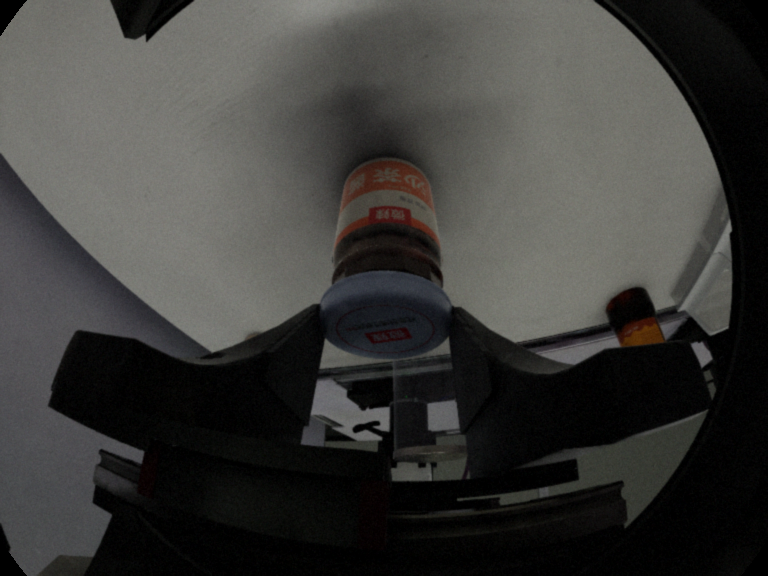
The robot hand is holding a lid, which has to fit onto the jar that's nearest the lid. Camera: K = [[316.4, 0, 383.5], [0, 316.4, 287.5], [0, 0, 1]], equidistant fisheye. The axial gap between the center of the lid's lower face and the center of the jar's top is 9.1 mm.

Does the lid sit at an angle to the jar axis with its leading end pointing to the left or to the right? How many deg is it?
right, 1°
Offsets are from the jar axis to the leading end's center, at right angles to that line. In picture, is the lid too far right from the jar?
No
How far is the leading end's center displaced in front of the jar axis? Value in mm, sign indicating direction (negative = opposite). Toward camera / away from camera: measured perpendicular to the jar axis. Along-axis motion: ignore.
6
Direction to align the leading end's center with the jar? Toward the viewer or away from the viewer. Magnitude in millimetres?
away, 6 mm
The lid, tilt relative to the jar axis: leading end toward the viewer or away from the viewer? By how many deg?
0°
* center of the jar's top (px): (387, 303)
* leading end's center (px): (385, 312)
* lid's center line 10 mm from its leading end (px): (385, 330)
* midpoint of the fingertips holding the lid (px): (385, 303)
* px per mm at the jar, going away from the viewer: 1.1
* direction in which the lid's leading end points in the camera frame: [0.02, -0.80, 0.60]
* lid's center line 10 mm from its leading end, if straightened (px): (385, 330)
